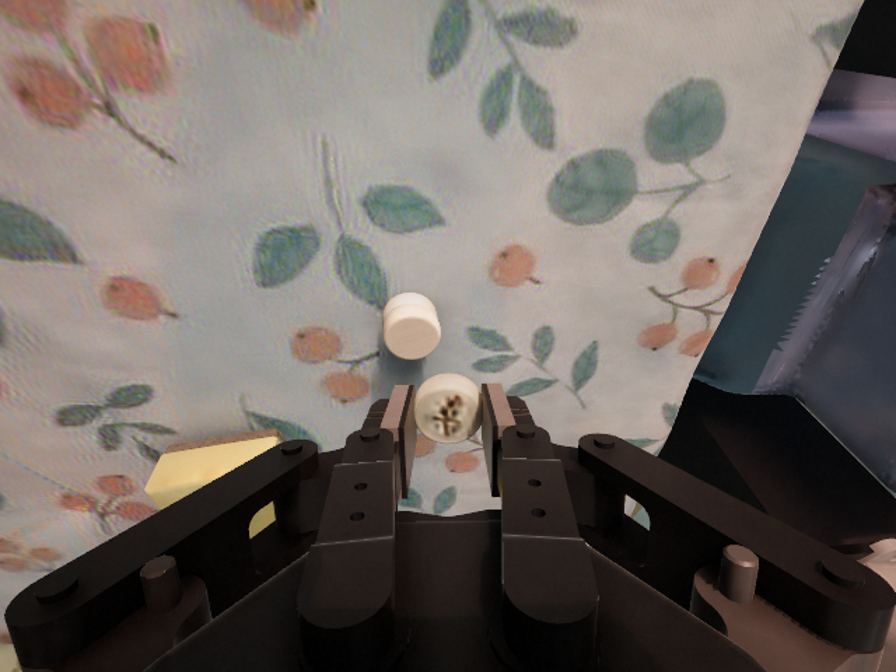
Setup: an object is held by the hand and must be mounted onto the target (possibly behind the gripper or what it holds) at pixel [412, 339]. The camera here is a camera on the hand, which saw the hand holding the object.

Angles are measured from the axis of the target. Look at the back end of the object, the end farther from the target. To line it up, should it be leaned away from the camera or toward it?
Away
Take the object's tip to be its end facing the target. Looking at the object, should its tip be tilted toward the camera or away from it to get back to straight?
toward
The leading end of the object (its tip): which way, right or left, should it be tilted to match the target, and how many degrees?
Left, 5°
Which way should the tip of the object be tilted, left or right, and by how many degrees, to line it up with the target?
Left, 5 degrees
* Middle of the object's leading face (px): x=448, y=400
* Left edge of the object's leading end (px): x=415, y=402
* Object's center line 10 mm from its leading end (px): x=448, y=417
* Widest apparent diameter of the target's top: 56 px
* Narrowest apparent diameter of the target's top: 45 px
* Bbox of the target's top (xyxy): [383, 316, 439, 360]
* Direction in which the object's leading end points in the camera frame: [0.01, -0.42, 0.91]
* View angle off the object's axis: 33 deg
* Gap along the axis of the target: 37.8 mm
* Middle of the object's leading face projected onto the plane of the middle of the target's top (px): x=440, y=338
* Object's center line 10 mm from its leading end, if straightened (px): x=451, y=421
